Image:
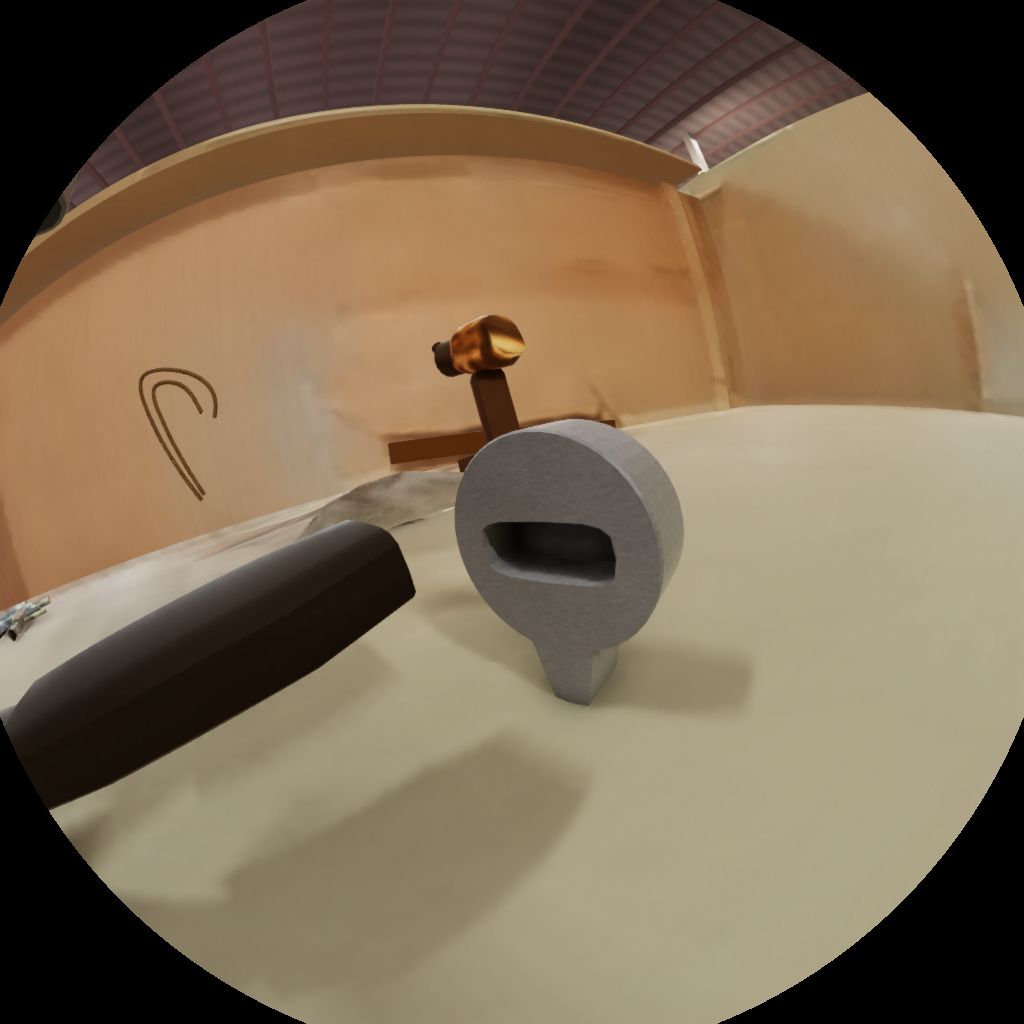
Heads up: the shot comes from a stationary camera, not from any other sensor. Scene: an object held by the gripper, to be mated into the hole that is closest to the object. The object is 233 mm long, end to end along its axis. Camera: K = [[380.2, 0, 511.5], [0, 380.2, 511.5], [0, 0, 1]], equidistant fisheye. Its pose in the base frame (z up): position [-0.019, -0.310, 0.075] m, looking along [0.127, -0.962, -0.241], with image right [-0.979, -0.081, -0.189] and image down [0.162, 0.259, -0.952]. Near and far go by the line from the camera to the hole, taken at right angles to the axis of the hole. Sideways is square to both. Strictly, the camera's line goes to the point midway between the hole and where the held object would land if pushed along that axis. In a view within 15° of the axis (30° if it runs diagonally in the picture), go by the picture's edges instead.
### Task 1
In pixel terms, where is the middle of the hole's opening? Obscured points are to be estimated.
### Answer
(542, 553)
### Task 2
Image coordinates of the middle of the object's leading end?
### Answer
(375, 554)
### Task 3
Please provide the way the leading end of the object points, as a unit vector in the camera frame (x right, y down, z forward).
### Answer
[0.66, -0.38, 0.65]
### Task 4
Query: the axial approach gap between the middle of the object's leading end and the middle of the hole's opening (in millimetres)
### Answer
29.5 mm
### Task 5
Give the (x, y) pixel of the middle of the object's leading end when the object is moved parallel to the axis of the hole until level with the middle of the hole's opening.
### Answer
(476, 508)
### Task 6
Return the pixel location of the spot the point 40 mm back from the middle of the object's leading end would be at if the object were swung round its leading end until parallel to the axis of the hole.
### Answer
(180, 648)
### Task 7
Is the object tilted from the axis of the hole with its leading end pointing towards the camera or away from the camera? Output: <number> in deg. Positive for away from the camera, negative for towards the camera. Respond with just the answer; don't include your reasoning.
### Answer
-8
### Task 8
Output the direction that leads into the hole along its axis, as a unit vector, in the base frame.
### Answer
[-0.53, -0.85, 0.00]
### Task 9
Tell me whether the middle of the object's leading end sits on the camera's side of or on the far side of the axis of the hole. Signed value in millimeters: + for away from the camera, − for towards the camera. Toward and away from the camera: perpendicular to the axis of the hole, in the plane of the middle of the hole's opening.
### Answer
11.0
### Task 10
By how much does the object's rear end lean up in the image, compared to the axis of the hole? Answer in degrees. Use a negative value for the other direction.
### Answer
-1
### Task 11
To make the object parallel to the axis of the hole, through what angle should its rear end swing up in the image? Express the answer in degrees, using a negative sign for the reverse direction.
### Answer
1
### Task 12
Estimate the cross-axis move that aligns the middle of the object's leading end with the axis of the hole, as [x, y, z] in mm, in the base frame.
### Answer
[-14.2, 8.9, -10.5]
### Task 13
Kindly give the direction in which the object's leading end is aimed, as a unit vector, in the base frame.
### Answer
[-0.63, -0.78, 0.08]
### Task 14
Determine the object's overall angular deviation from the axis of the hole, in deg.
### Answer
8°
